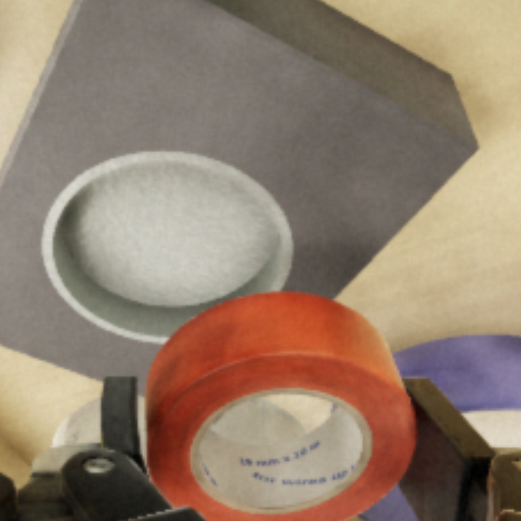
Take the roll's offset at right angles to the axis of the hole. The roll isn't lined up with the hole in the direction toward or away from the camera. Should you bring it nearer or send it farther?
Nearer
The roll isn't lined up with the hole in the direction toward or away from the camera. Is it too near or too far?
Too far
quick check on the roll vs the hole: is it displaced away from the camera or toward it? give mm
away from the camera, 9.8 mm
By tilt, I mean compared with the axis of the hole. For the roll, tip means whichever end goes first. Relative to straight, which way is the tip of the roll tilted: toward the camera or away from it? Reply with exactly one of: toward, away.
away
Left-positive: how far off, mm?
-23.3 mm
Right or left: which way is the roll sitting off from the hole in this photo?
right
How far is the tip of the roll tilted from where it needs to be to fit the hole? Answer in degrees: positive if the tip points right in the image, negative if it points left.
-5°
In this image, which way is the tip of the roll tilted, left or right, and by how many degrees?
Left, 5 degrees
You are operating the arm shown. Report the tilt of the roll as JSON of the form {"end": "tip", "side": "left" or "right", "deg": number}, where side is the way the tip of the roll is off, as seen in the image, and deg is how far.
{"end": "tip", "side": "left", "deg": 5}
